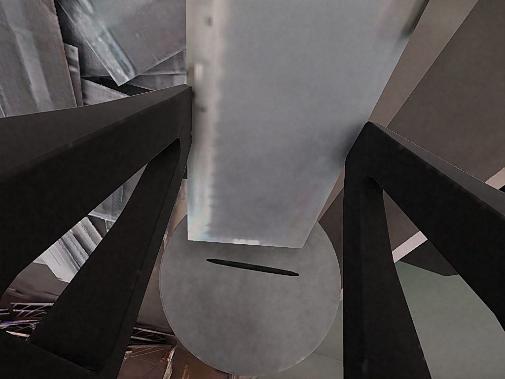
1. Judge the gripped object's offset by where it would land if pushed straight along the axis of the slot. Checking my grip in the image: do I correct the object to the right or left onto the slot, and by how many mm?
Right, 6.3 mm
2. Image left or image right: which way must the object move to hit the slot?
Image right
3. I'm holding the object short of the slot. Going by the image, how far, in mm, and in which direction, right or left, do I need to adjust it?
6.3 mm, right
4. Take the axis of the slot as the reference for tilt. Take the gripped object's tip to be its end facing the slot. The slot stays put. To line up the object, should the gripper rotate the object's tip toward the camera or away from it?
Rotate the tip 15.4° away from the camera.
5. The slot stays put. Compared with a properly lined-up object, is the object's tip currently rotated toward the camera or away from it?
The tip is rotated 15.4° toward the camera.
